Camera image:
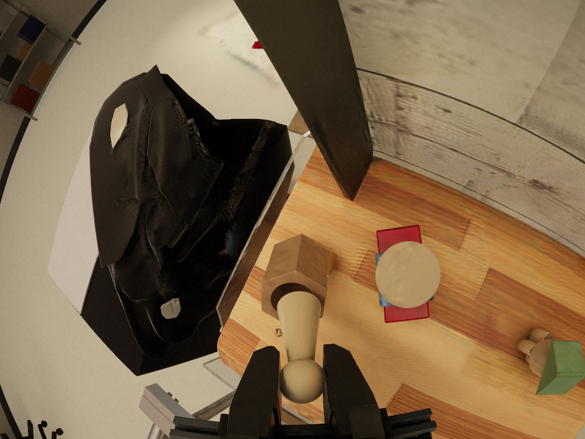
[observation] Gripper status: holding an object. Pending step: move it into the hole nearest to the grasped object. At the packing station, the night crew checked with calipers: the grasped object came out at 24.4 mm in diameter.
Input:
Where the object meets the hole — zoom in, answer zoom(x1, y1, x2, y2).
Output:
zoom(190, 229, 400, 439)
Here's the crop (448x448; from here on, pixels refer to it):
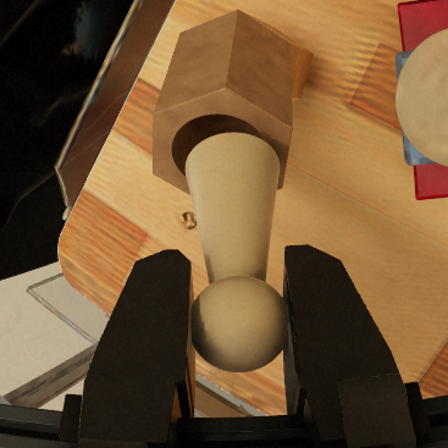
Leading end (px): (232, 168)
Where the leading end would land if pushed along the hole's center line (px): (235, 144)
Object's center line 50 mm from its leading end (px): (239, 327)

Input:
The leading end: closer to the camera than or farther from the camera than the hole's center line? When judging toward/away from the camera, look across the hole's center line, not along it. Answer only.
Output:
Closer

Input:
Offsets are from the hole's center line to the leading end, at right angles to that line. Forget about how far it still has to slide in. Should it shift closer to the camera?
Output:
No
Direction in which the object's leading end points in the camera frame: [-0.01, -0.39, 0.92]
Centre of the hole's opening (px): (219, 153)
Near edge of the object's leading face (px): (237, 131)
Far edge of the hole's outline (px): (215, 189)

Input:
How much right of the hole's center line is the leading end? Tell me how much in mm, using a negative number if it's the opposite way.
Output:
+3.9
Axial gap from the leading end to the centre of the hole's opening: 10.3 mm

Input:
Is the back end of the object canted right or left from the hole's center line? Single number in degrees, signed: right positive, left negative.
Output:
+6

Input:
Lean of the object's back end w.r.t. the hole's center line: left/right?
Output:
Right
